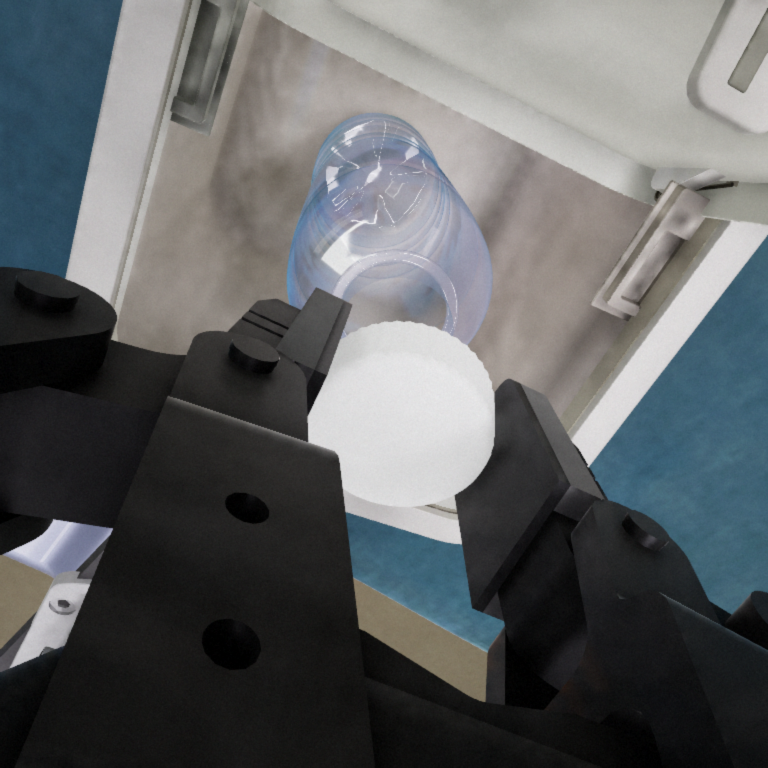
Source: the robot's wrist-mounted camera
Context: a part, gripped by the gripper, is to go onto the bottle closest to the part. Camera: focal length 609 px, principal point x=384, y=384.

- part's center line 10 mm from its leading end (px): x=397, y=435

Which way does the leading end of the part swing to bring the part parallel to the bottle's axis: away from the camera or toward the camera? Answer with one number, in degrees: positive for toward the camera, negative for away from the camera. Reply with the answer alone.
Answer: -1

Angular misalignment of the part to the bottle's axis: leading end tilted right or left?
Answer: right
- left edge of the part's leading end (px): x=315, y=404
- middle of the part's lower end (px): x=402, y=401

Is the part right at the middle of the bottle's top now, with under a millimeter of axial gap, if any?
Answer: no
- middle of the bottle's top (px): x=393, y=314

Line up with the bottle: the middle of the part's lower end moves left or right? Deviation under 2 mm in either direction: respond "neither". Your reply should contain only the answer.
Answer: neither
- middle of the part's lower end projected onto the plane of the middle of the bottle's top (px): x=390, y=307

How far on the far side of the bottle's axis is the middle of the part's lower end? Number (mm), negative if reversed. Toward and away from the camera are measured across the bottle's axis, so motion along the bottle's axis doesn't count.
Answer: -2
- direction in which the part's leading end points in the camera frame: [0.12, -0.53, 0.84]
